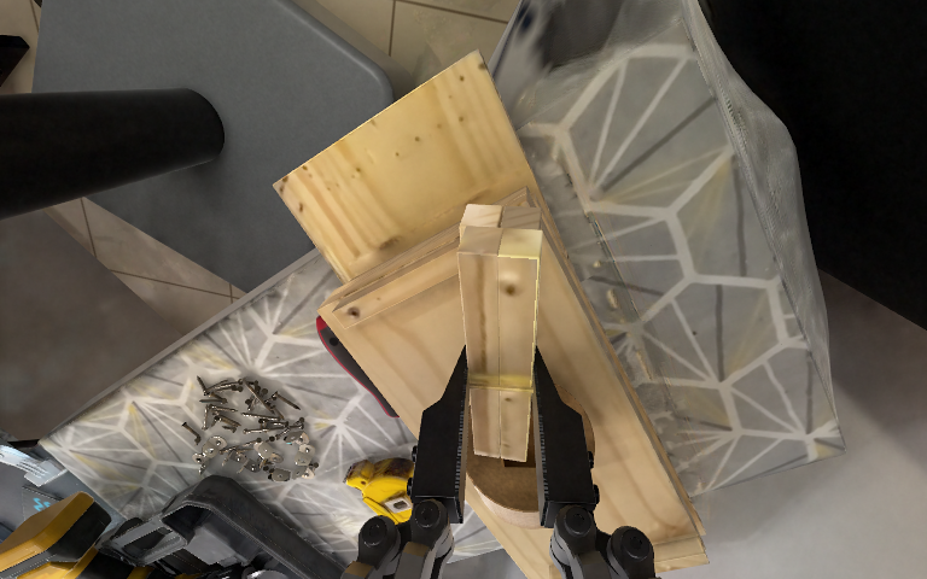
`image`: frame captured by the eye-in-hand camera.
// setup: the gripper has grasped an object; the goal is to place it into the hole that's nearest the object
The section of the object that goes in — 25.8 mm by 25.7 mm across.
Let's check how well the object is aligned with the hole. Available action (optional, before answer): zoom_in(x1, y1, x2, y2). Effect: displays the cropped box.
zoom_in(390, 280, 610, 500)
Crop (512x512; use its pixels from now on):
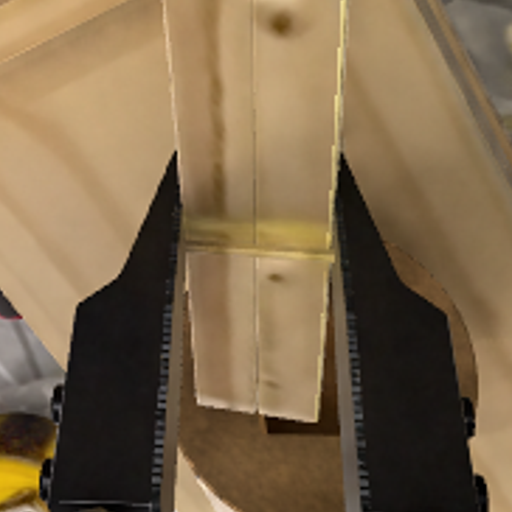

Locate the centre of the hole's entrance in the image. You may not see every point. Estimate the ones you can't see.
[315, 365]

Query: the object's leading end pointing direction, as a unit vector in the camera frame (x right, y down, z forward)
[0.06, 0.75, 0.66]

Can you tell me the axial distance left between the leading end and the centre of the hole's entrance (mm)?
7.6

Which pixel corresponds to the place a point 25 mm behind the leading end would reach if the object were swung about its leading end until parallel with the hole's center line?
[247, 307]

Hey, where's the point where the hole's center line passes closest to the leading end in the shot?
[313, 352]

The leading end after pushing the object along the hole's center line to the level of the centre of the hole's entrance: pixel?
[262, 365]

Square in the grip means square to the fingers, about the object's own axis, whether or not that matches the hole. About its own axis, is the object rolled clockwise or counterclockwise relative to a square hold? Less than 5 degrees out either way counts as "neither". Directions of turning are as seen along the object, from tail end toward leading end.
clockwise

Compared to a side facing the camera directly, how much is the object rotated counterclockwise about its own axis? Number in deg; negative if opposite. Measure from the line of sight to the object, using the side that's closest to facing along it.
-7

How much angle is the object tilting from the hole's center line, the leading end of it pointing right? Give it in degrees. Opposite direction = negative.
-7

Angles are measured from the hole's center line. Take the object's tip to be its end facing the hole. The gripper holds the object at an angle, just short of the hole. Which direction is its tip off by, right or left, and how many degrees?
Left, 7 degrees

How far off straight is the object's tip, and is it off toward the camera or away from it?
10°, toward the camera

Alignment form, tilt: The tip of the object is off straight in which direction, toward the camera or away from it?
The tip is off straight by 10° toward the camera.

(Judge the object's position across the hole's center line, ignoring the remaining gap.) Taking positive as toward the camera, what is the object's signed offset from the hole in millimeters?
-1.7 mm

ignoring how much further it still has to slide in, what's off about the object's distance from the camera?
it's too far

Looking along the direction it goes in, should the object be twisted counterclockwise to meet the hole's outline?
Yes.

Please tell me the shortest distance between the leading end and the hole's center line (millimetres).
10.9
